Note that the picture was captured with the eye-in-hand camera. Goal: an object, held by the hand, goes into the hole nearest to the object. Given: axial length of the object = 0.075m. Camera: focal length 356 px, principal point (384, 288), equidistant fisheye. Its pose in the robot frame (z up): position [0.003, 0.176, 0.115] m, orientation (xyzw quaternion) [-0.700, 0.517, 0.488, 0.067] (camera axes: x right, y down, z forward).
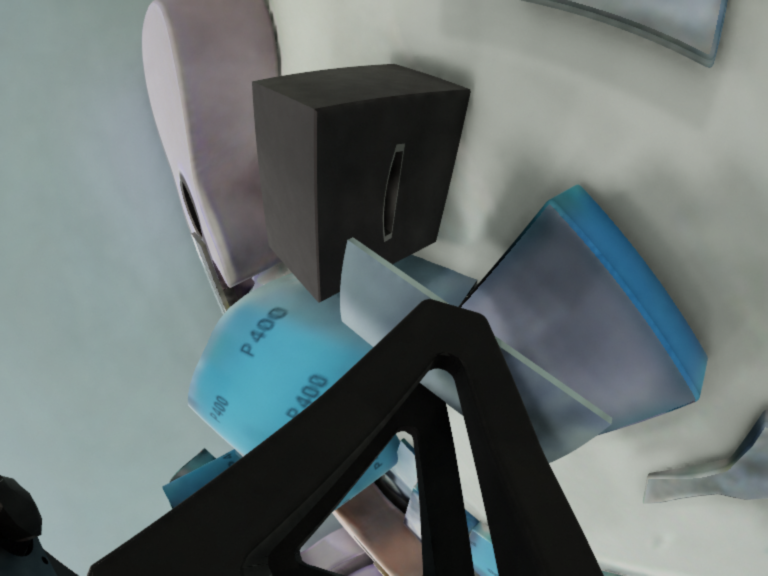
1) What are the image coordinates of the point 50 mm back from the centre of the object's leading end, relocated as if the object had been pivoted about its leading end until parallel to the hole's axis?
(476, 413)
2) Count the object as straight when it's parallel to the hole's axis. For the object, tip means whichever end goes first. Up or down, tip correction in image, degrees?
Up 6°
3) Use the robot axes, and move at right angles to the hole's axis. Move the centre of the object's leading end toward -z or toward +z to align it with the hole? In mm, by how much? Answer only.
-z, 36.5 mm
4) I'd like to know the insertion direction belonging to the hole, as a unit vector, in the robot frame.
[0.18, 0.98, 0.00]
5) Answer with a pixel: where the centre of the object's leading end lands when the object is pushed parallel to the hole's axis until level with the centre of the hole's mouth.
(303, 244)
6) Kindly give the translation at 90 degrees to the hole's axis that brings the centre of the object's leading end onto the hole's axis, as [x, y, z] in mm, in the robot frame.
[5.6, -1.0, -36.5]
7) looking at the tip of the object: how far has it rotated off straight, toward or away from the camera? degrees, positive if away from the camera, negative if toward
-9°
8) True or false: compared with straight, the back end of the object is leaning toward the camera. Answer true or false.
false
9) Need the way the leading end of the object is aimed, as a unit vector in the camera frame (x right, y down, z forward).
[-0.76, -0.55, 0.35]
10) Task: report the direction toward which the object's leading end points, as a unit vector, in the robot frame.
[0.23, 0.96, 0.17]
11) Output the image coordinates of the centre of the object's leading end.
(344, 285)
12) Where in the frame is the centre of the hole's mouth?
(391, 197)
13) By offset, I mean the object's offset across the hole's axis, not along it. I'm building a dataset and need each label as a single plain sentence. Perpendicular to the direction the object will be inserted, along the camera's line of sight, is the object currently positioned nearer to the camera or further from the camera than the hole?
It is positioned nearer to the camera.
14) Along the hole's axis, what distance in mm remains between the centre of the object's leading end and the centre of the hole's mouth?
22.1 mm
